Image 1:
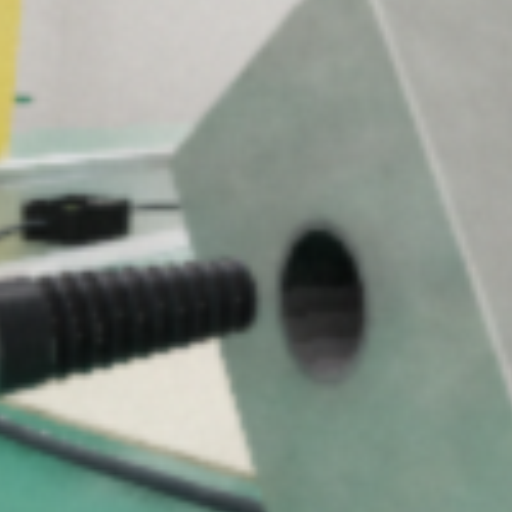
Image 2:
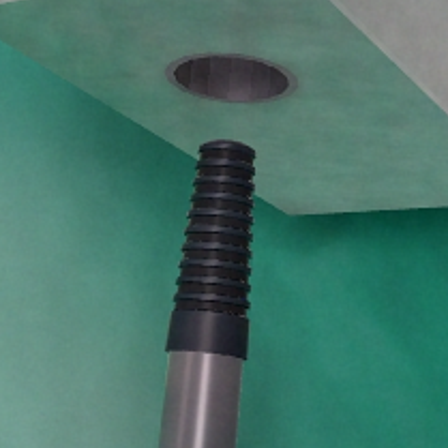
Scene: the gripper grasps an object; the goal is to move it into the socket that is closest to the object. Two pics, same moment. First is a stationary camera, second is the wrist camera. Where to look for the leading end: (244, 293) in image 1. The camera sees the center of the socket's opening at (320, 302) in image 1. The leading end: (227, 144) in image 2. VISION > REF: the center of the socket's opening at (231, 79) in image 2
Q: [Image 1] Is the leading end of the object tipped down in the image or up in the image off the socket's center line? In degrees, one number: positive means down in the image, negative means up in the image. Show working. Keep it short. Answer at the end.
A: Leading end at (244, 293)
20 mm back along its center line: (80, 322)
If it were straight, that would be at (79, 307)
The difference has a component of 15.1 px down in the image
At about 9.65 px/mm, that's 15.1 / 9.65 = 1.6 mm
Its tail end leans asin(1.6 / 20) = 5° that way, so its leading end points up in the image
Answer: -5

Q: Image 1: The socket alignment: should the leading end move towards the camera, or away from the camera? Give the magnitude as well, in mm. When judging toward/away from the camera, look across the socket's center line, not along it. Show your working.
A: Image 1: leading end at (244, 293), socket at (320, 302)
Image 2: leading end at (227, 144), socket at (231, 79)
Let g be the gap along the axis, d the offset away from image 1's camera, and s the offset downward in image 1
s ≈ -1.8 mm
In image 1 it looks 8.5 mm out along the axis: 0.82 g + 0.57 d = 8.5
In image 2 it looks 0.5 mm across the axis (right is positive): -0.98 d + 0.2 s = 0.5
Solving: g = 11.0 mm, d = -0.9 mm
Answer: 0.9 mm away

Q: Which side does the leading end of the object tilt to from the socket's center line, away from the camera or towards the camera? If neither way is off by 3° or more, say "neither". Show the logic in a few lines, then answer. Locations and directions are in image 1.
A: If it were straight, the object would be seen about 59° from end-on
It's seen about 60° from end-on
Its tail end leans 60 - 59 = 1° away from the camera, so its leading end points towards the camera
Answer: neither
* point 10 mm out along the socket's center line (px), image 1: (248, 309)
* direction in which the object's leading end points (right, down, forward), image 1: [0.80, -0.16, 0.58]
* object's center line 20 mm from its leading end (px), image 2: (214, 279)
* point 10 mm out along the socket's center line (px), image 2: (224, 142)
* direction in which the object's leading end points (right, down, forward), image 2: [0.11, -0.98, 0.14]
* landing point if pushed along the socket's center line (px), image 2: (235, 74)
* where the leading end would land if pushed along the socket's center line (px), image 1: (323, 286)
